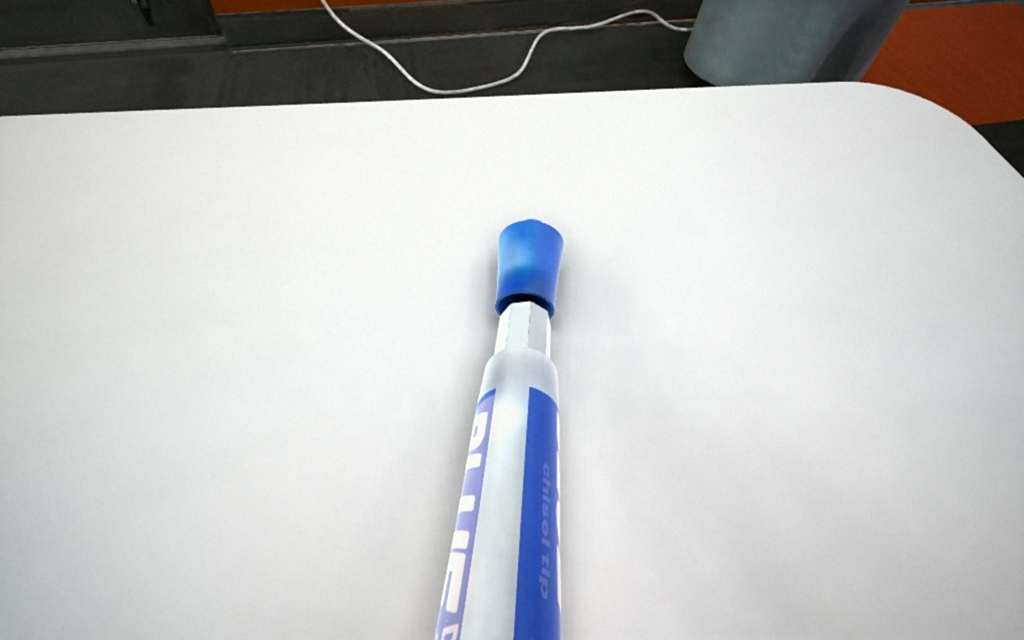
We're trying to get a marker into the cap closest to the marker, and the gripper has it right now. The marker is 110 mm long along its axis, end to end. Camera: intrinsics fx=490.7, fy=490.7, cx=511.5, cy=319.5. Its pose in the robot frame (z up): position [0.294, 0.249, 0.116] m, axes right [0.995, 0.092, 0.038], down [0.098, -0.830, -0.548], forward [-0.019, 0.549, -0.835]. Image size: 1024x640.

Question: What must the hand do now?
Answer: Swing the marker's rear end 19° farther from the camera, pivoting on its leading end. Move the marker 3 mm farther from the camera. Then slide it straight in.
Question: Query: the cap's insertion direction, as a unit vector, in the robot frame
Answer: [0.00, 1.00, 0.00]
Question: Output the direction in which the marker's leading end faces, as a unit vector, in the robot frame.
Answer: [0.00, 0.95, -0.32]
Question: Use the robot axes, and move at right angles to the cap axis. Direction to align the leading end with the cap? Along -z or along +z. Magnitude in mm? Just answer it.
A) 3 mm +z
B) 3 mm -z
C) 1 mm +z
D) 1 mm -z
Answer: B
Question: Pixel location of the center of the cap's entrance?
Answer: [524, 309]
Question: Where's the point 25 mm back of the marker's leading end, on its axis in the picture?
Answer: [519, 393]
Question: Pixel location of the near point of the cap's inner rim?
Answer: [526, 293]
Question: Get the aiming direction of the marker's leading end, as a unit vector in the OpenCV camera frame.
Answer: [0.08, -0.61, 0.79]
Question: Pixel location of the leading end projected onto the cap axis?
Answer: [522, 327]
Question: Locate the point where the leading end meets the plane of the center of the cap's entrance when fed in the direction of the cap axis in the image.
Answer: [527, 303]
